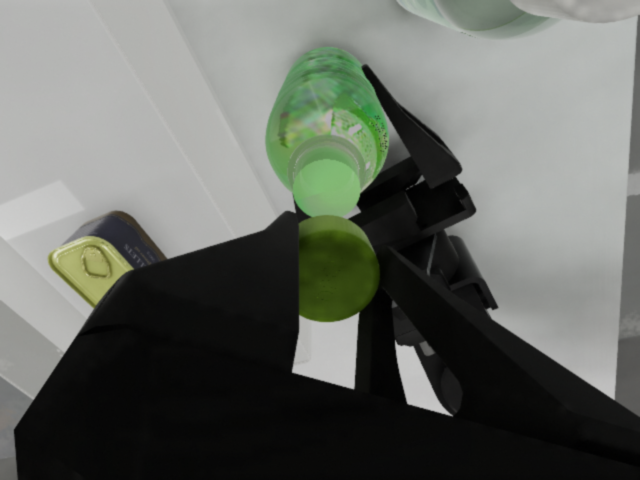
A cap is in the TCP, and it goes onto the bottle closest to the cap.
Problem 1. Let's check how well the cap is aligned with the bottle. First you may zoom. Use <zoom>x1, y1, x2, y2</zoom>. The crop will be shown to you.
<zoom>220, 150, 440, 370</zoom>
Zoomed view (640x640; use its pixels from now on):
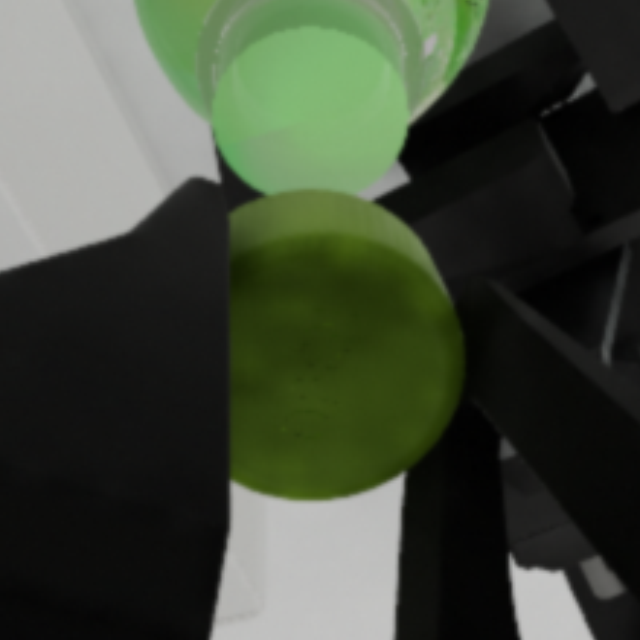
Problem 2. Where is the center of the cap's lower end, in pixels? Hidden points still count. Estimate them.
[307, 320]
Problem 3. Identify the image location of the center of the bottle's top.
[310, 120]
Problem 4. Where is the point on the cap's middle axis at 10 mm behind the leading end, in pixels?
[315, 363]
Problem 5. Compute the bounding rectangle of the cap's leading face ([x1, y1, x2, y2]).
[168, 189, 443, 440]
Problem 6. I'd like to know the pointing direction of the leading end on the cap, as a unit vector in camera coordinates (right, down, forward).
[-0.07, -0.38, 0.92]
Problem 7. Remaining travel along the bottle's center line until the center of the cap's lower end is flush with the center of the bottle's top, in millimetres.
33 mm
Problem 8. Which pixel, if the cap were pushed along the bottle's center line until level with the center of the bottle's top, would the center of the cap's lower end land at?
[310, 170]
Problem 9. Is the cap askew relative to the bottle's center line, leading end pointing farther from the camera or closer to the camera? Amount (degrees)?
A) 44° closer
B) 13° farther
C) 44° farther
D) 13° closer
B
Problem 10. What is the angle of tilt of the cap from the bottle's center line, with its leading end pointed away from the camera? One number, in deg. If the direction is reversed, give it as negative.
13
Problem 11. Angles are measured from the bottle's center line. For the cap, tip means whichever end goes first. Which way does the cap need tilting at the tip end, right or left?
Right
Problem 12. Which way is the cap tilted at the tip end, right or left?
Left
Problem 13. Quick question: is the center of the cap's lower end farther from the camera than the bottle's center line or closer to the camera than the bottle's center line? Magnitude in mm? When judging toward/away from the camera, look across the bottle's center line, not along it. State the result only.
7 mm farther
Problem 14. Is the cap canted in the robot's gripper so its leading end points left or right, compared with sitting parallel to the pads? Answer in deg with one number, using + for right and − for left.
-1
